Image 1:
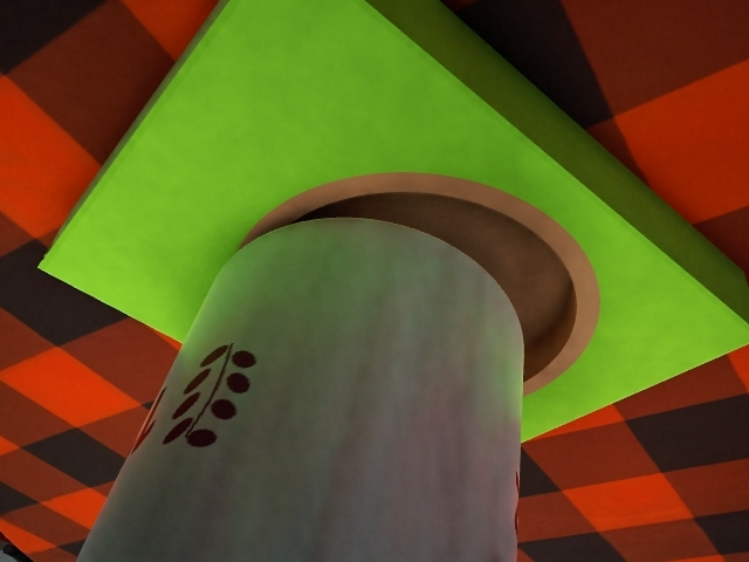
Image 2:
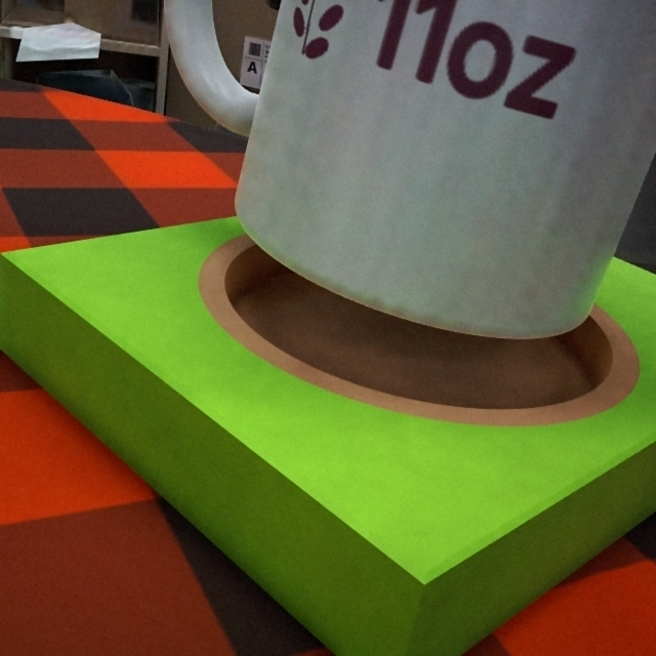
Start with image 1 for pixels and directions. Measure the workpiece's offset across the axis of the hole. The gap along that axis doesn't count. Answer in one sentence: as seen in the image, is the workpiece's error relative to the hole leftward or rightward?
Its error is leftward.
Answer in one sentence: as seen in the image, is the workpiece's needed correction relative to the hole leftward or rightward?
Its needed correction is rightward.
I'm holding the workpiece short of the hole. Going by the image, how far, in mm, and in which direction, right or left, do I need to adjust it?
11 mm, right
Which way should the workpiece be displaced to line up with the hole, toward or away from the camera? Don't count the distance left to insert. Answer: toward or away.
toward
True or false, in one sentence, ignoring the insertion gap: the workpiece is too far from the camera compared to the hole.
True, it is too far from the camera.
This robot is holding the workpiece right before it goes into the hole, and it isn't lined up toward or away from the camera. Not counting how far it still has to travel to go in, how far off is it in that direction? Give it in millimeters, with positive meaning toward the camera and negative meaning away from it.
-4 mm
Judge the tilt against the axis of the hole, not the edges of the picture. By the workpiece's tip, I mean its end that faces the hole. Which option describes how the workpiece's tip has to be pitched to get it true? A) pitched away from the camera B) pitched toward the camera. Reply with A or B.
B
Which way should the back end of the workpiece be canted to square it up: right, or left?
It should be canted right.
